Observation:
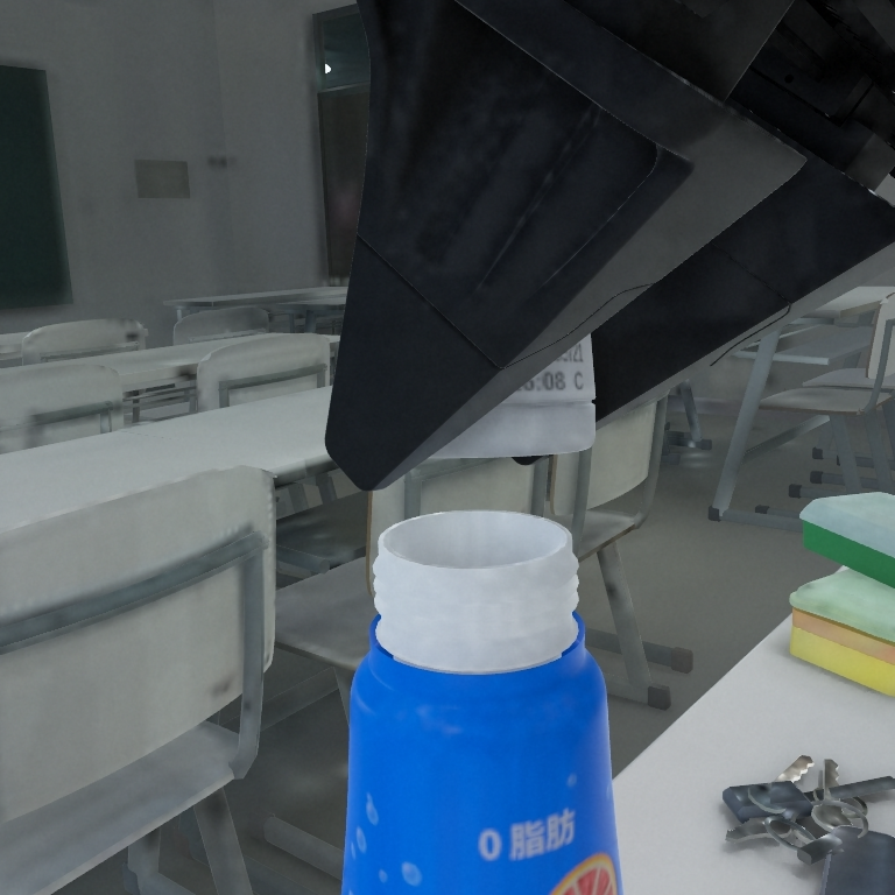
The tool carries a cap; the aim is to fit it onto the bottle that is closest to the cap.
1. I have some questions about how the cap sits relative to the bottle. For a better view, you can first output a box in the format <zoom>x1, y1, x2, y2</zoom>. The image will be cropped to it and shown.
<zoom>340, 350, 720, 730</zoom>
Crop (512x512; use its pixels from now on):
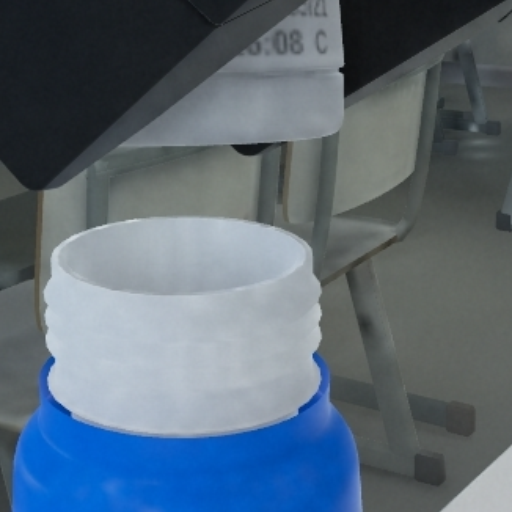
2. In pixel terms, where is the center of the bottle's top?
[181, 252]
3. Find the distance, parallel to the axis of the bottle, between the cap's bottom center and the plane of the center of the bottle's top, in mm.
15.7 mm
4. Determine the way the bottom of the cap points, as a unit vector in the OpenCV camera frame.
[0.02, 1.00, 0.06]
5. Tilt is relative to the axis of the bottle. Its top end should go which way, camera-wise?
Toward the camera.
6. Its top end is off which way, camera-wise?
Away from the camera.
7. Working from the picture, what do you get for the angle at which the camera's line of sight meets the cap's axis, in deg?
86
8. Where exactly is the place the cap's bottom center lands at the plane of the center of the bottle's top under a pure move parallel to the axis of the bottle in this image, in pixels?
[174, 259]
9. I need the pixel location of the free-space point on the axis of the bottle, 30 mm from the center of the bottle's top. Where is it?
[176, 13]
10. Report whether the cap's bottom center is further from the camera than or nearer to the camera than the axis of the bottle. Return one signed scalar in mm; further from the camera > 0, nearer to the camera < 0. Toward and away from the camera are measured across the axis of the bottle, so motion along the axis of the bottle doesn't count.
-2.5
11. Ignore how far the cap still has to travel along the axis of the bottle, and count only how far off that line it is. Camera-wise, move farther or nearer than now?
Farther
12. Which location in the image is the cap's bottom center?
[171, 134]
